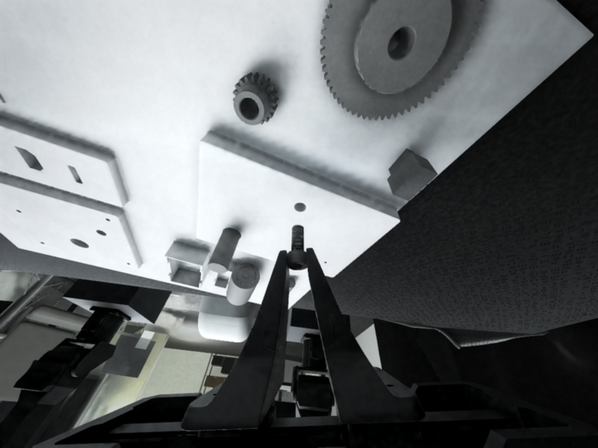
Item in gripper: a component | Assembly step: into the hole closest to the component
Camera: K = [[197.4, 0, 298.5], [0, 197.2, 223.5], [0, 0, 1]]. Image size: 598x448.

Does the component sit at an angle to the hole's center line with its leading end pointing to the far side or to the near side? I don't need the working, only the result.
Near side
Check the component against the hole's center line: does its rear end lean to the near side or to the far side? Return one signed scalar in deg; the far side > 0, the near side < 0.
7
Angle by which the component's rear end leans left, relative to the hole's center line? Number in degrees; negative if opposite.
-5
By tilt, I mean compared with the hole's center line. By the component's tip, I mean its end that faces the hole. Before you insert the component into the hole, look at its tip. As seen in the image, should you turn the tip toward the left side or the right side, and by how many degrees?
The right side, 5 degrees
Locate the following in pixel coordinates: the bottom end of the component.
(297, 227)
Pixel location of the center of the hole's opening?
(300, 207)
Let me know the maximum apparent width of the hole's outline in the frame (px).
12 px
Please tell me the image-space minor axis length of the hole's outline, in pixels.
9 px
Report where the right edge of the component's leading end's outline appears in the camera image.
(303, 228)
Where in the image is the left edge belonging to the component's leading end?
(291, 227)
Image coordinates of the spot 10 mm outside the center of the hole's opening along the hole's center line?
(299, 216)
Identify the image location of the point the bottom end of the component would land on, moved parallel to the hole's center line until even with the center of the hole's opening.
(300, 207)
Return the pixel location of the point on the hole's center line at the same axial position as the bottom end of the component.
(297, 227)
